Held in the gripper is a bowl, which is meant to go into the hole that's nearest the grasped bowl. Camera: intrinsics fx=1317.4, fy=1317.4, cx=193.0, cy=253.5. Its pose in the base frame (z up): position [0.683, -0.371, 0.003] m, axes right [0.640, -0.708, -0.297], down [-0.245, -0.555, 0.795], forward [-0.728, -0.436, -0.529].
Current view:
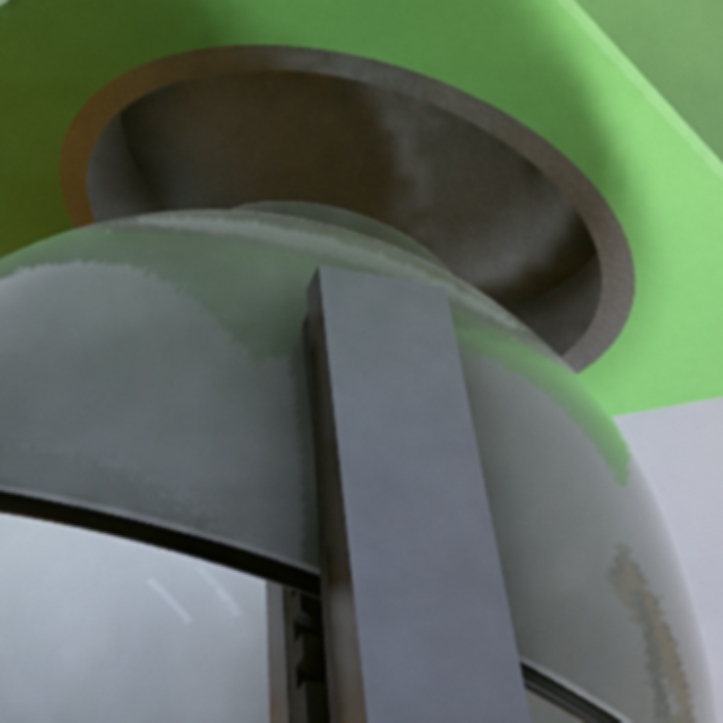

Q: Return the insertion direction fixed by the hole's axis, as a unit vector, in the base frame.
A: [0.00, 0.00, -1.00]

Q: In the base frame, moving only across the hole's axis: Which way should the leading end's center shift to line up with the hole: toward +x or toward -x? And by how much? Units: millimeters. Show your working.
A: Move to the right ≈ -0.6 mm, along [0.61, -0.79, 0.00]
Move further from the camera ≈ -0.1 mm, along [-0.79, -0.61, 0.00]
x: -0.6 × 0.61 + -0.1 × -0.79 = -0.3 mm
=> -x, 0.3 mm

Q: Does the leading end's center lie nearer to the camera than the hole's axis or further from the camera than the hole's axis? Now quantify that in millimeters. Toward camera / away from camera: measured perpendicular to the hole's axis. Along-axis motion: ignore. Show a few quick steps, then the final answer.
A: Leading end at [325, 288], hole at [332, 253]
Gap along the axis ≈ 6.0 mm
Pushed straight in, it lands at [335, 254]
Its miss has a component of 0.4 px further from the camera
Scale that way ≈ 3.87 px/mm
Offset = 0.4 / 3.87 = 0.1 mm
=> further, 0.1 mm

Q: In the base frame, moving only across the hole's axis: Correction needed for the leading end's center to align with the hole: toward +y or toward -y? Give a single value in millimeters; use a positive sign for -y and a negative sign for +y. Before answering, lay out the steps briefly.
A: Move to the right ≈ -0.6 mm, along [0.61, -0.79, 0.00]
Move further from the camera ≈ -0.1 mm, along [-0.79, -0.61, 0.00]
y: -0.6 × -0.79 + -0.1 × -0.61 = 0.5 mm
=> -0.5

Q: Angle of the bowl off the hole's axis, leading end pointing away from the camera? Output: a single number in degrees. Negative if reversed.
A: 0

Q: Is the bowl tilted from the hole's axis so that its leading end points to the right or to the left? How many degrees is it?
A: 0°

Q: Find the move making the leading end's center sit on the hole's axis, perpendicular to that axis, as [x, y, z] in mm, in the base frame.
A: [-0.3, 0.5, 0.0]
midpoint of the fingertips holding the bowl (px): [350, 343]
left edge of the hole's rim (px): [86, 179]
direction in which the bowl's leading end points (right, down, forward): [0.29, -0.80, 0.53]
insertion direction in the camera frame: [0.30, -0.79, 0.53]
